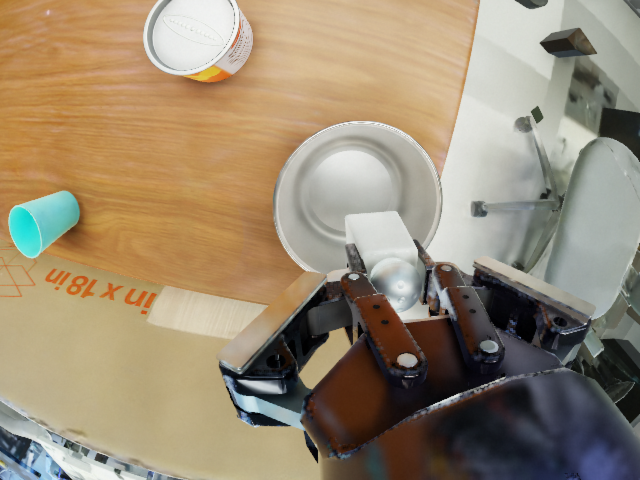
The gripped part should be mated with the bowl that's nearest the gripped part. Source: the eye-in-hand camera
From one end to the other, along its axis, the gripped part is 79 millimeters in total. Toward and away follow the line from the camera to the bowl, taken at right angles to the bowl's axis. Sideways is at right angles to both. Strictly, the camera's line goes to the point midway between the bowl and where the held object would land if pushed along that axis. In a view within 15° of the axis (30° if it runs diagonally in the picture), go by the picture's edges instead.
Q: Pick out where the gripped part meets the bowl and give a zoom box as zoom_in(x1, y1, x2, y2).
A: zoom_in(260, 90, 570, 400)
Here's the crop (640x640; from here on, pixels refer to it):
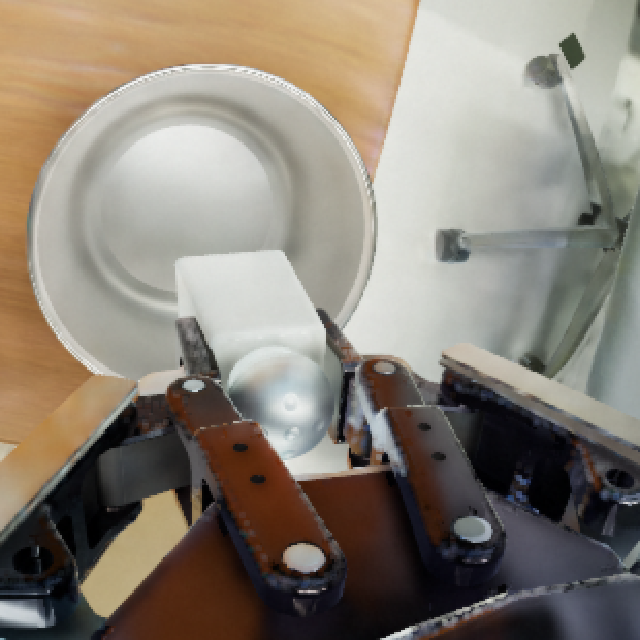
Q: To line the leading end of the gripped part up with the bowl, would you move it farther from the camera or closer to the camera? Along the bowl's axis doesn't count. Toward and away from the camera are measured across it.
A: closer
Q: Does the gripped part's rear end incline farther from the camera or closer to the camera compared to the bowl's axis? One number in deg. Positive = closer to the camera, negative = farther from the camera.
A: 2
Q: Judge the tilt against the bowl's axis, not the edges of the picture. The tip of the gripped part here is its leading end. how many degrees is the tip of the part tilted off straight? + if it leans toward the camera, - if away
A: -2°
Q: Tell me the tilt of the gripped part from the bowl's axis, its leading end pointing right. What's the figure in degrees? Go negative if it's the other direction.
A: 1
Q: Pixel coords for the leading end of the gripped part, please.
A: x=231, y=304
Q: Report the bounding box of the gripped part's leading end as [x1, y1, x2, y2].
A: [174, 248, 283, 358]
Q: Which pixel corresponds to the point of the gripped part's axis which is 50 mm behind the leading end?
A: x=264, y=373
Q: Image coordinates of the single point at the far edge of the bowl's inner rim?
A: x=279, y=378
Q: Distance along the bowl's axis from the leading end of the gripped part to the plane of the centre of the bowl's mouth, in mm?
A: 6.7 mm
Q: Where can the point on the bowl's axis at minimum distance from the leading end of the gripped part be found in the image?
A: x=213, y=254
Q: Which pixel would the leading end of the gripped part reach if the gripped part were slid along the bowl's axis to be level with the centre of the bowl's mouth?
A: x=227, y=297
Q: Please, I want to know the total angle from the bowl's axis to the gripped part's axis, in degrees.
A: 2°
